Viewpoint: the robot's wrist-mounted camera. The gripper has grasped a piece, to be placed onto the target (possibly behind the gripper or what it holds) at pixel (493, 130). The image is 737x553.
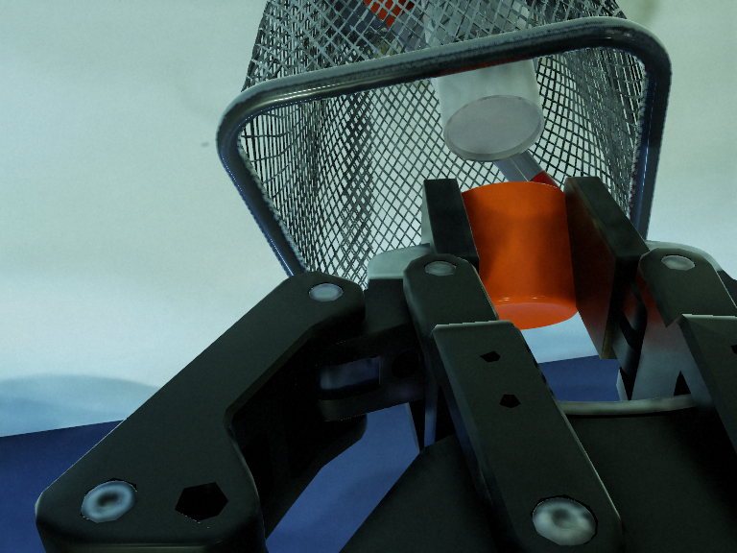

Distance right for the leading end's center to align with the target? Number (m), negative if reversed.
0.0005
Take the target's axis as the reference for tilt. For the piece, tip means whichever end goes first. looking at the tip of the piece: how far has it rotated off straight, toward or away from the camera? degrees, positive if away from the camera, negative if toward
-13°
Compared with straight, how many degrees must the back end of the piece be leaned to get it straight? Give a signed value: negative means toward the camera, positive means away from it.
-13°
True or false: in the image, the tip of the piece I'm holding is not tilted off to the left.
True
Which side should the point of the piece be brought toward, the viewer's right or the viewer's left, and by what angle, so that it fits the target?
The viewer's left, 4°
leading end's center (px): [504, 206]
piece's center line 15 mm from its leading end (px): [510, 271]
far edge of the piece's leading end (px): [509, 227]
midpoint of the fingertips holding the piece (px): [506, 222]
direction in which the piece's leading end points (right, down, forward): [-0.03, -0.95, 0.30]
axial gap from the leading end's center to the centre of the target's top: 0.0219 m
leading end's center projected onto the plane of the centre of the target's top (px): [491, 130]
